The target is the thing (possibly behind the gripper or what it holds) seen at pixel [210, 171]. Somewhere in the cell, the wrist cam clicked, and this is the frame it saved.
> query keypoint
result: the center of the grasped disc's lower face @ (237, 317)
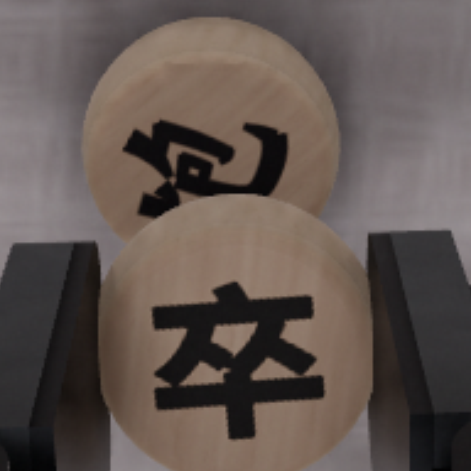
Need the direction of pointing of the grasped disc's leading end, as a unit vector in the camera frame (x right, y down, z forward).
[-0.03, -0.31, 0.95]
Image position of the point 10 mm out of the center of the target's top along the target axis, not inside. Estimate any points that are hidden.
(207, 220)
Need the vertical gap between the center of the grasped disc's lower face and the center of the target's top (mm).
16.0 mm
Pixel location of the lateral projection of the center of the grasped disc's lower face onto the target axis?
(205, 252)
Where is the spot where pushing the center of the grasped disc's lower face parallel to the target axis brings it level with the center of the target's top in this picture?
(238, 233)
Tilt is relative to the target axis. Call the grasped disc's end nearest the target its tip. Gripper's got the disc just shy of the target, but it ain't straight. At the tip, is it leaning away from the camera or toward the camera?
Away
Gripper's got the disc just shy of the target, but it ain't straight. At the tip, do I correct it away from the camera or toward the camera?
Toward
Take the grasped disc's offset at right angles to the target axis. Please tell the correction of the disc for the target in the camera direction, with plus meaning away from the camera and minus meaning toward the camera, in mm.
-6.4 mm
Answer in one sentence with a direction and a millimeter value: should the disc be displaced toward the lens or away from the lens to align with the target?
It should be displaced 6.4 mm toward the lens.
